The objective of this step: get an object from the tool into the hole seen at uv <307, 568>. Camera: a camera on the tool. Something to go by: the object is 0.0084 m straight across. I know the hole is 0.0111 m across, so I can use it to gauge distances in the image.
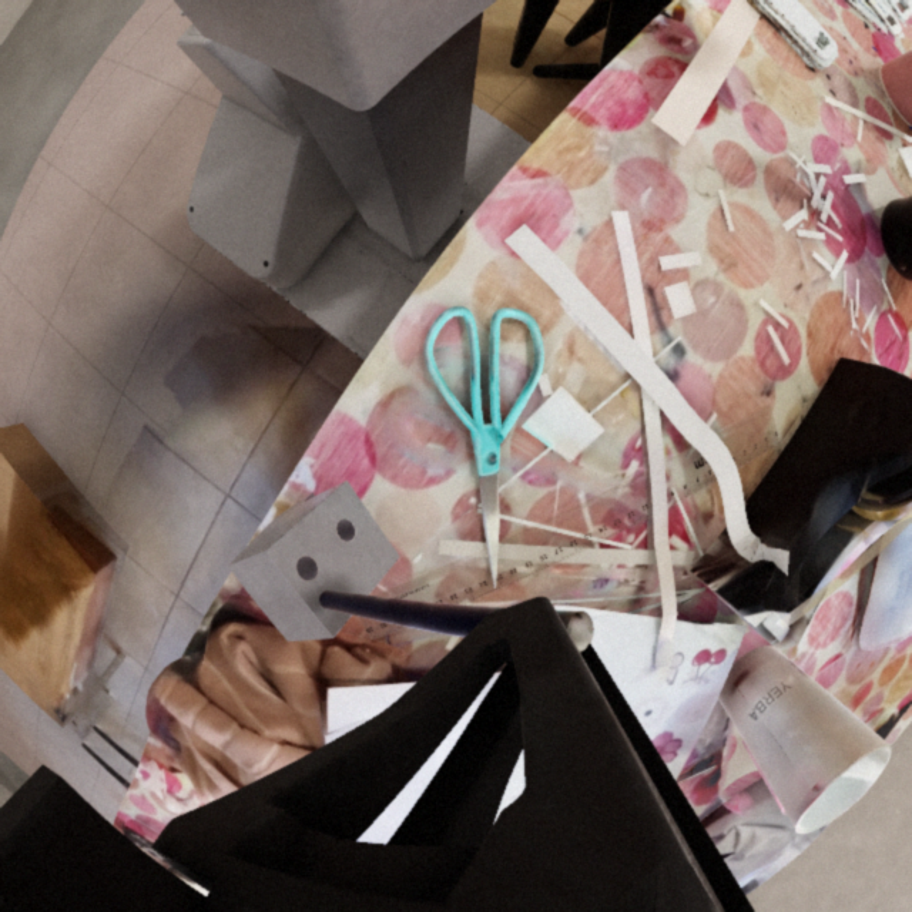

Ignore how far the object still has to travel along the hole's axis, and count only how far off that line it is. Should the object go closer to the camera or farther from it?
Closer

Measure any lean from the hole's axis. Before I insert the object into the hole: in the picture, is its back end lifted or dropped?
Dropped

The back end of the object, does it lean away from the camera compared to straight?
No

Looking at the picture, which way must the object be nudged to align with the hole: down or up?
Up

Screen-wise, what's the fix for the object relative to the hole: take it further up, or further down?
Take it further up on the screen.
